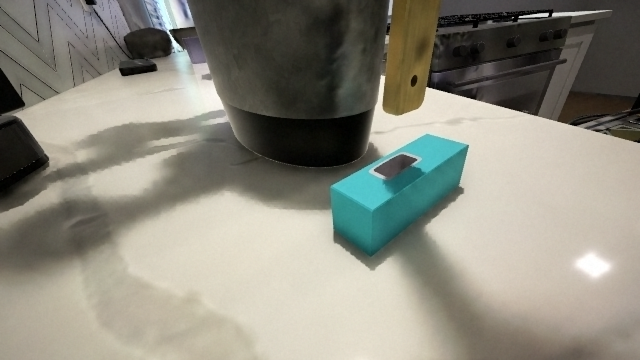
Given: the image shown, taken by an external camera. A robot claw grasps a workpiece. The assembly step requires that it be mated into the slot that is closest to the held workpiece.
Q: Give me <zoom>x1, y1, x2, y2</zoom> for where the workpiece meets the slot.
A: <zoom>310, 0, 550, 240</zoom>
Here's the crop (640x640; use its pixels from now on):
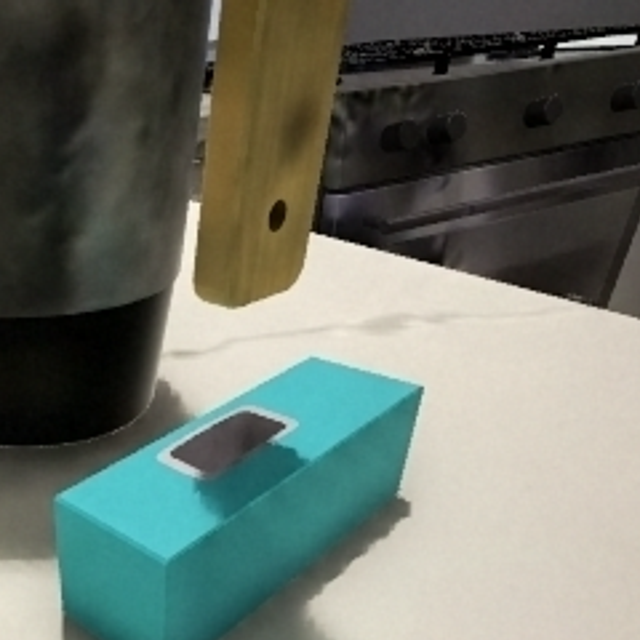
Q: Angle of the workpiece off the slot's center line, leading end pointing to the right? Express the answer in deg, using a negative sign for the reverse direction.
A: -2.5
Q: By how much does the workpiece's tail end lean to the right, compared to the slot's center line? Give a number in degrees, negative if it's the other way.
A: 2.5
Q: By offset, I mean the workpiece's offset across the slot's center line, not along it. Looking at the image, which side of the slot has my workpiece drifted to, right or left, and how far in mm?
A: Right, 1 mm
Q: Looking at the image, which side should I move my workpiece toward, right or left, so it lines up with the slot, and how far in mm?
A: Left, 1 mm
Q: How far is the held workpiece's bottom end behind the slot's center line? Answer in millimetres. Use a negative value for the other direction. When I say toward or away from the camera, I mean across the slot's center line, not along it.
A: -1
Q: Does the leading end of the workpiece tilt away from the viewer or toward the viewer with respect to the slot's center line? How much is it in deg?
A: 2.0° toward
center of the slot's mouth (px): [227, 439]
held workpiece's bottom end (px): [244, 297]
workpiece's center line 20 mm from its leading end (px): [261, 173]
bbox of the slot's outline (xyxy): [171, 411, 285, 472]
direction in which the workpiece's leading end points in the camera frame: [0.04, 0.85, 0.52]
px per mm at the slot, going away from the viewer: 2.5
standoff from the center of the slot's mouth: 29 mm
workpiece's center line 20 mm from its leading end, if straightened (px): [255, 174]
